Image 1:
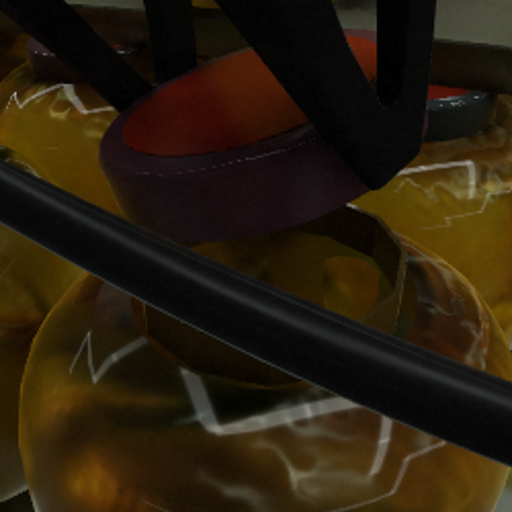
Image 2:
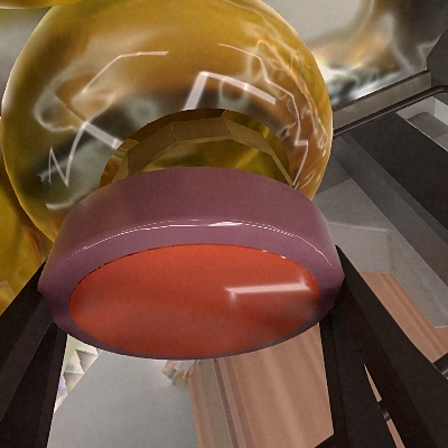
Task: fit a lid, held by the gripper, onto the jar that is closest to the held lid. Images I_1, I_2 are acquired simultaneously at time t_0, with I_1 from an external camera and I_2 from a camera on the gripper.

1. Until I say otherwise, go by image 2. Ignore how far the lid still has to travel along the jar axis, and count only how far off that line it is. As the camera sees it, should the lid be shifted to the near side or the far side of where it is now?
the far side
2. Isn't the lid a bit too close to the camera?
Yes
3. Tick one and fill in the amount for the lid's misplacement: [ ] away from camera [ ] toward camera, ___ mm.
Toward camera, 6.5 mm
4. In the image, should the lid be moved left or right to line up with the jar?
Right
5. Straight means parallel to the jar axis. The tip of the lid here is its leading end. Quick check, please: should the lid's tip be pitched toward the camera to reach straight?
No
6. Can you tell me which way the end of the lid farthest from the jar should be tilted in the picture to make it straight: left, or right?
Right
